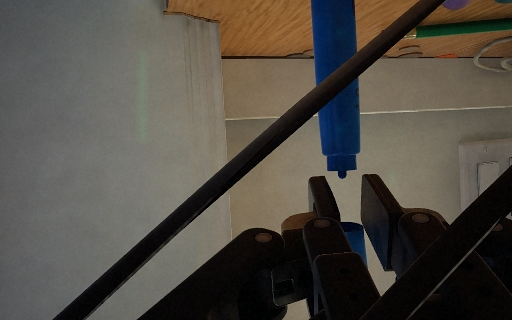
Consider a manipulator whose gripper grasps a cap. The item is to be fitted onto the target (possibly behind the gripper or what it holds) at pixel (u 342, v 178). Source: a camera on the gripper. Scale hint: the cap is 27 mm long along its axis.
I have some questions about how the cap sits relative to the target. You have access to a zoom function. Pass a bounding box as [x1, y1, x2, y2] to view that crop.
[320, 150, 420, 250]
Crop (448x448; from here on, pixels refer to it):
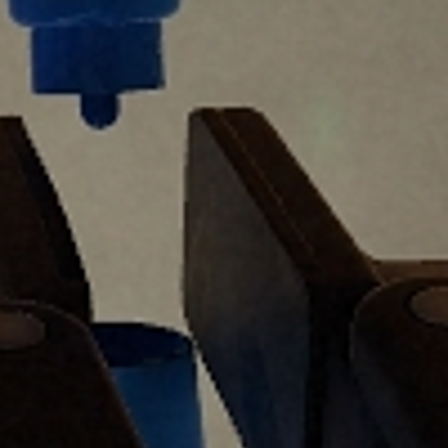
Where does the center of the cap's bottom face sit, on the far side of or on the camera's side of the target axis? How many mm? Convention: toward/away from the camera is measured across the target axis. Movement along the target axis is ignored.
Unclear from this view: somewhere between 25.0 mm to the camera's side and 3.0 mm to the camera's side. I'd look again from closer, or from another side.
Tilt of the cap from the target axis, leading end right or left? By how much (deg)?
Right, 1°
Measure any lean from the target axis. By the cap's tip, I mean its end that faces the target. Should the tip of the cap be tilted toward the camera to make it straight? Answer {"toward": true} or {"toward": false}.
{"toward": false}
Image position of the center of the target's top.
(101, 126)
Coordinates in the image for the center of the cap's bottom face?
(112, 341)
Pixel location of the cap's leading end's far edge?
(111, 319)
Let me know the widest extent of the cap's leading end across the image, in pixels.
165 px
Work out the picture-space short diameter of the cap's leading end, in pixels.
46 px
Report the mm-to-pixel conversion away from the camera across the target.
0.8
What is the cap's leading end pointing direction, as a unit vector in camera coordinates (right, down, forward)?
[-0.05, -0.99, -0.12]
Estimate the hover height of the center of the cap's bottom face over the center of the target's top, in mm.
18.8 mm
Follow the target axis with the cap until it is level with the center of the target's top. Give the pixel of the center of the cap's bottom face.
(100, 133)
